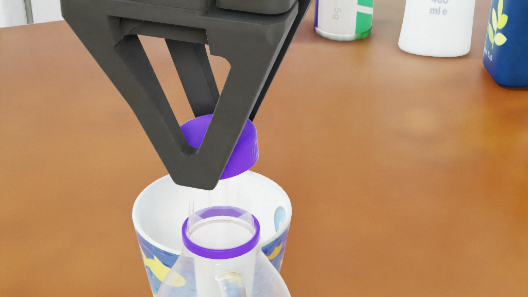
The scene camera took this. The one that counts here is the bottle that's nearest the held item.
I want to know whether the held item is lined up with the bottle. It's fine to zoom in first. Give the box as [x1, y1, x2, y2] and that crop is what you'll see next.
[160, 130, 290, 260]
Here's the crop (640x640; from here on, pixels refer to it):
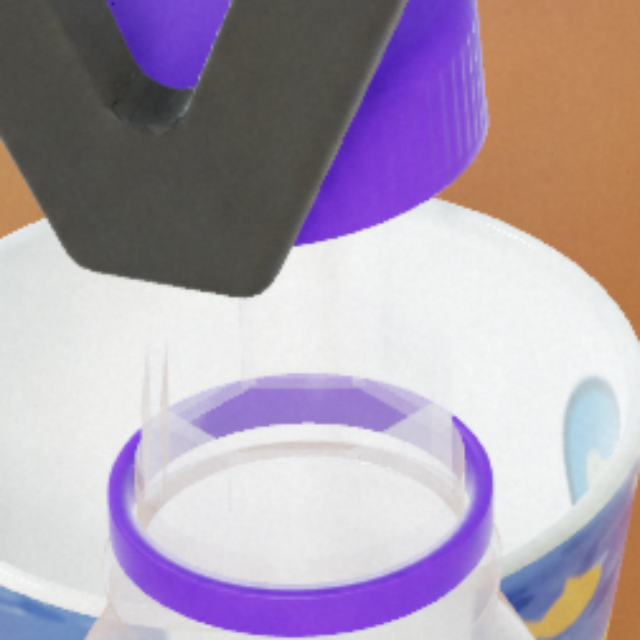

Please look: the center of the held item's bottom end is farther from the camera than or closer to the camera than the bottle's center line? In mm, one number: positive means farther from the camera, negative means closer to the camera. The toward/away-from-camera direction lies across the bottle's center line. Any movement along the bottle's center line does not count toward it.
-0.2

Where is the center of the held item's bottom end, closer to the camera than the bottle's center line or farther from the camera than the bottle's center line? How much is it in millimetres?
0.2 mm closer

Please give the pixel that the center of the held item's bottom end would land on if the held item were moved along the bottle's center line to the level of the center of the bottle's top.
(289, 373)

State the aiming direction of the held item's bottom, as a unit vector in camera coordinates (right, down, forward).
[0.12, 0.87, 0.48]

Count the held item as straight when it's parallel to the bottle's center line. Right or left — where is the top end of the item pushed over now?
It is pushed over to the left.

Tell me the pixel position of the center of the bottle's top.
(298, 371)

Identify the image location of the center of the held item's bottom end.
(284, 145)

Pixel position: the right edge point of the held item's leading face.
(488, 118)

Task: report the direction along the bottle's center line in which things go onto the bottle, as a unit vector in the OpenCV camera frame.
[-0.01, 0.86, 0.51]

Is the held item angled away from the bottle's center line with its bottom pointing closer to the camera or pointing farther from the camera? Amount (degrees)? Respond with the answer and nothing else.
2° closer

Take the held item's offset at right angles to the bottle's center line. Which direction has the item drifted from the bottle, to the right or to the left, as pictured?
It has drifted to the left.

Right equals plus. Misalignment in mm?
-0.7 mm
